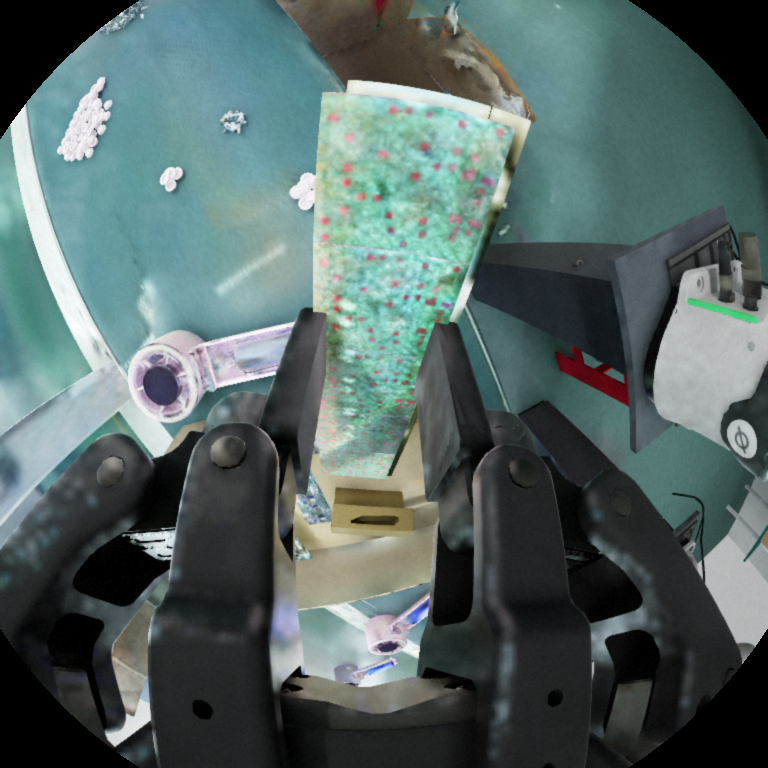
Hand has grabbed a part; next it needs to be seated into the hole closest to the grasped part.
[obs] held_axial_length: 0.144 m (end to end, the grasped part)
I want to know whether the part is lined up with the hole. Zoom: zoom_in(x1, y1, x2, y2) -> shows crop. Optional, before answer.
zoom_in(220, 250, 510, 540)
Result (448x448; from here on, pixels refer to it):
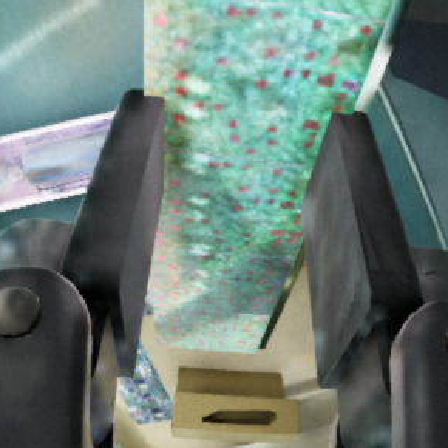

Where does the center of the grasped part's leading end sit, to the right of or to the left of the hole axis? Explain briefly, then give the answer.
Leading end at (211, 344), hole at (239, 416)
Gap along the axis ≈ 100.7 mm
Pushed straight in, it lands at (199, 412)
Its miss has a component of 40.0 px left
Scale that way ≈ 2.0 px/mm
Offset = 40.0 / 2.0 = 20.0 mm
=> Left

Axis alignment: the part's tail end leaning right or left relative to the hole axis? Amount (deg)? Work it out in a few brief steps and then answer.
Leading end at (211, 344)
50 mm back along its center line: (226, 262)
If it were straight, that would be at (225, 266)
The difference has a component of 1.6 px right
At about 4.52 px/mm, that's 1.6 / 4.52 = 0.4 mm
Its tail end leans asin(0.4 / 50) = 0° that way
=> 0 deg

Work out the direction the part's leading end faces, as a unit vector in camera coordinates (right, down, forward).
[-0.14, 0.61, 0.78]

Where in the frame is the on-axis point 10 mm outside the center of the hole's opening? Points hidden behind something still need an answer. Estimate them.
(241, 412)
